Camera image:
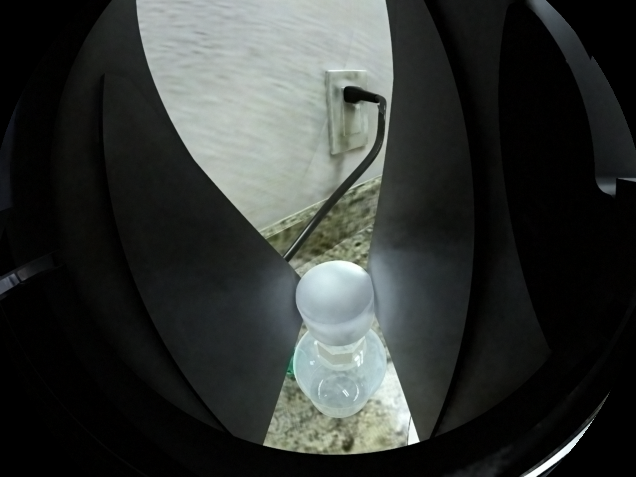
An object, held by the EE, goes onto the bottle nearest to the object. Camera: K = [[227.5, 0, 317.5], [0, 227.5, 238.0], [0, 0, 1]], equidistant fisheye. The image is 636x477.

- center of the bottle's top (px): (340, 332)
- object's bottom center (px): (339, 314)
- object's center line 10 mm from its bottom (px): (336, 302)
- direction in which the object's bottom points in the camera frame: [0.19, 0.74, 0.65]
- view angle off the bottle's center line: 25°
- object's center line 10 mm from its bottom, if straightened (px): (339, 301)
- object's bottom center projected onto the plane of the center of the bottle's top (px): (339, 329)
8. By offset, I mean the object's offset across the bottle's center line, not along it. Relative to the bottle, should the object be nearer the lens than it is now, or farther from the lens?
Nearer
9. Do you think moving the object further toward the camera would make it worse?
No
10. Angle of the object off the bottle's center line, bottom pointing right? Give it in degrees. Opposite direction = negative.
6
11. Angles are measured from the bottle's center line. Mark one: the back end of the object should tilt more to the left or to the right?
right
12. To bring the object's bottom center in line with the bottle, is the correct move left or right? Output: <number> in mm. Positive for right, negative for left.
0.2
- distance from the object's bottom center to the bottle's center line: 1.5 mm
